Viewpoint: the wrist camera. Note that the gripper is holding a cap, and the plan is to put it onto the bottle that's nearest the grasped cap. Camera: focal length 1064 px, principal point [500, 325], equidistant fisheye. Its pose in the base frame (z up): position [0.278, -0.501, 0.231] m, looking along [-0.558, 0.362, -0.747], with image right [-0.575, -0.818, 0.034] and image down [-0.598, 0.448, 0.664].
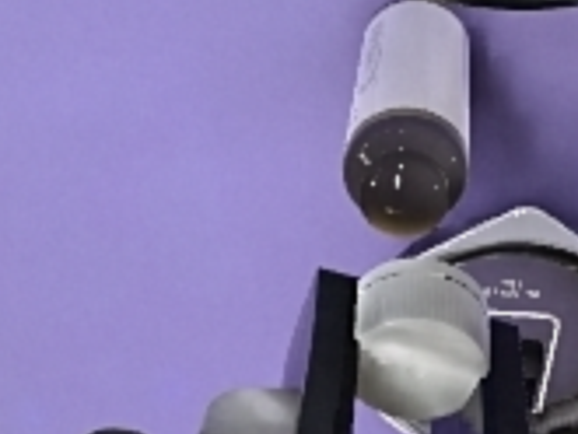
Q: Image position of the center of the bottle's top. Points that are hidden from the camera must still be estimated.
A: [403, 203]

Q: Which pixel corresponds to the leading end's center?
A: [417, 310]

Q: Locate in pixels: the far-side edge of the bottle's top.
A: [401, 238]

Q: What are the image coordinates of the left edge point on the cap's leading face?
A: [347, 307]

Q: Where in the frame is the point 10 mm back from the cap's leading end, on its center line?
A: [416, 356]

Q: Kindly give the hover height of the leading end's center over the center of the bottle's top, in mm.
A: 35.1 mm

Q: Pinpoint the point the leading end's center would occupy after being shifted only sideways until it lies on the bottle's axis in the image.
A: [395, 332]

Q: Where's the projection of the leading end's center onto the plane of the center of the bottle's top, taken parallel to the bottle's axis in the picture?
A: [422, 182]

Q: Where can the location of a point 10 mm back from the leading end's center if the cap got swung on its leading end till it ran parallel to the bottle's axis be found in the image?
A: [415, 355]

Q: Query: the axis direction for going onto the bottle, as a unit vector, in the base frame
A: [0.00, 0.00, -1.00]

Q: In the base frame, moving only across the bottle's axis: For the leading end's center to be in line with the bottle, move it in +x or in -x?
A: -x

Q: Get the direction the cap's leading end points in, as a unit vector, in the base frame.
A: [0.02, -0.01, -1.00]

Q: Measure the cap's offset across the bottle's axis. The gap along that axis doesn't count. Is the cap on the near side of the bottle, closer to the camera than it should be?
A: Yes

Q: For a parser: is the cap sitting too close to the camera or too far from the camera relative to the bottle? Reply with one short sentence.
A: It is too close to the camera.

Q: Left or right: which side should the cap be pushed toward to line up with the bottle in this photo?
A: left

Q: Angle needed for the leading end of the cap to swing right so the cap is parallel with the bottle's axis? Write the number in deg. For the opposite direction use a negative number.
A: 0

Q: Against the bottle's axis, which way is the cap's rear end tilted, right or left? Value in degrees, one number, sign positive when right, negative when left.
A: 0
